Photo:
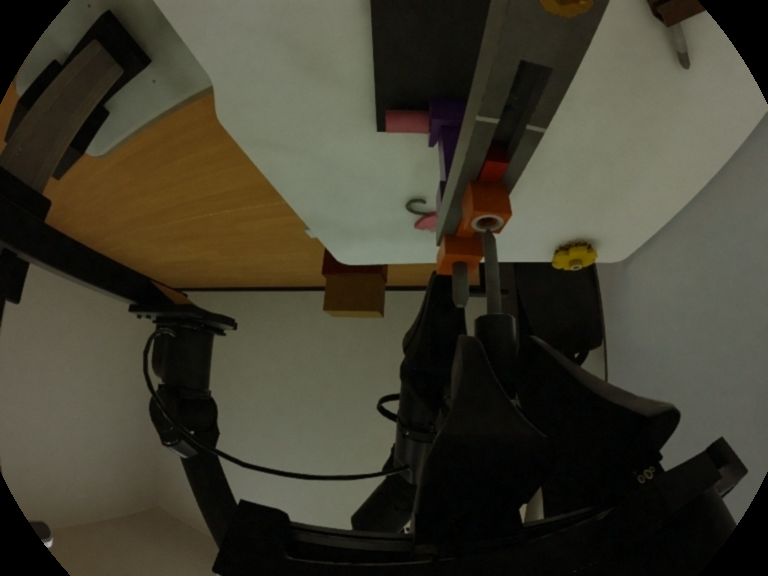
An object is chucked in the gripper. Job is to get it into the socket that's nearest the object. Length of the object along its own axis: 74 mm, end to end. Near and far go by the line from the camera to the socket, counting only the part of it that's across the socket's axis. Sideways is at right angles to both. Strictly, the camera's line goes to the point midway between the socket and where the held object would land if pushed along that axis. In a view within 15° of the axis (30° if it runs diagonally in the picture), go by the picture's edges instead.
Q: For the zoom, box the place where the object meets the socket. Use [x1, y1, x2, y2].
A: [430, 200, 530, 300]
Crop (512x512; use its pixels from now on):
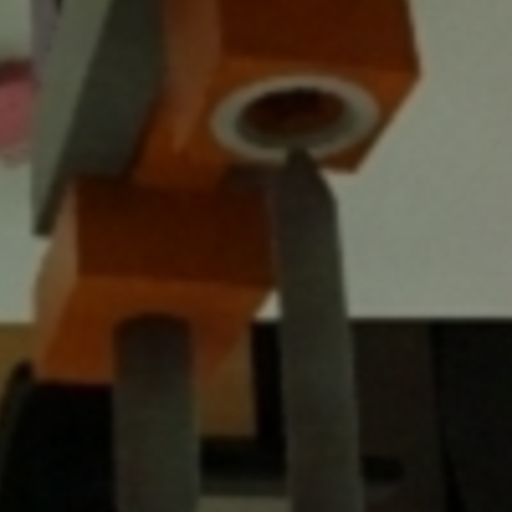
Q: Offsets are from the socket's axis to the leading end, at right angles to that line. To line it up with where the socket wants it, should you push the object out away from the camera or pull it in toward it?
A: Pull in
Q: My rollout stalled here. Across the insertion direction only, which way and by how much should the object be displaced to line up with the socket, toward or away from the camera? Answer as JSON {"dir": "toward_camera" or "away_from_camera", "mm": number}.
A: {"dir": "toward_camera", "mm": 2}
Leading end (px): (298, 152)
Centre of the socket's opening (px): (294, 120)
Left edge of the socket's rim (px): (238, 125)
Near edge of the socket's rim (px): (291, 90)
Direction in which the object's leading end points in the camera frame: [0.05, -0.96, 0.29]
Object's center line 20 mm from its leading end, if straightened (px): (318, 362)
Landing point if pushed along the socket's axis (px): (296, 132)
